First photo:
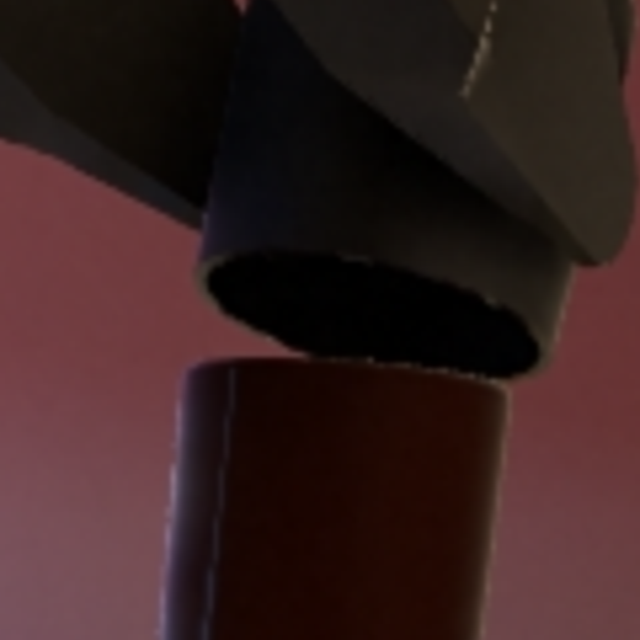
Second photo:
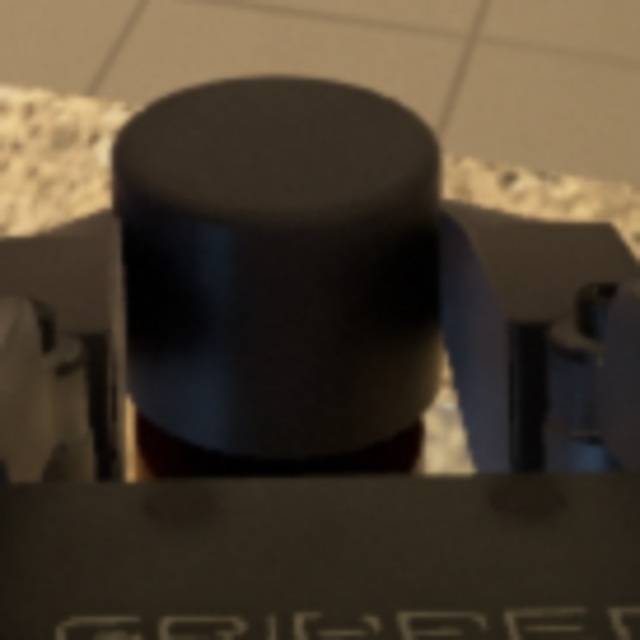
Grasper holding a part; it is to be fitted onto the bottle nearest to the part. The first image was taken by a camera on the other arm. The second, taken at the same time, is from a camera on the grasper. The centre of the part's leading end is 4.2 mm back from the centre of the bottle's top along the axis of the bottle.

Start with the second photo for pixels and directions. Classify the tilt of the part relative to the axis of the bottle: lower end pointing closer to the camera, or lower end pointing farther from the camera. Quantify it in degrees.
11° closer
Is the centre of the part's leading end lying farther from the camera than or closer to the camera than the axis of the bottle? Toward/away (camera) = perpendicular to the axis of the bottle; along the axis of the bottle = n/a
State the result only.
farther
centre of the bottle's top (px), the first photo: (346, 377)
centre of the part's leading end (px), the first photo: (372, 322)
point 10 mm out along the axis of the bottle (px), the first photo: (361, 234)
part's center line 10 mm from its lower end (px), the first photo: (403, 183)
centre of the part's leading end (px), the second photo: (280, 365)
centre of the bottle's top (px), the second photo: (277, 412)
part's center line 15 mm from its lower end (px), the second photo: (276, 225)
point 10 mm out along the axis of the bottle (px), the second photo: (275, 333)
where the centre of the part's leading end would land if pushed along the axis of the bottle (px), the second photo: (280, 398)
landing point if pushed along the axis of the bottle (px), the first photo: (365, 380)
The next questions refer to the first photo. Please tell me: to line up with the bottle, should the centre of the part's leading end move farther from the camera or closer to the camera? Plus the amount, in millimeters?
1.2 mm closer
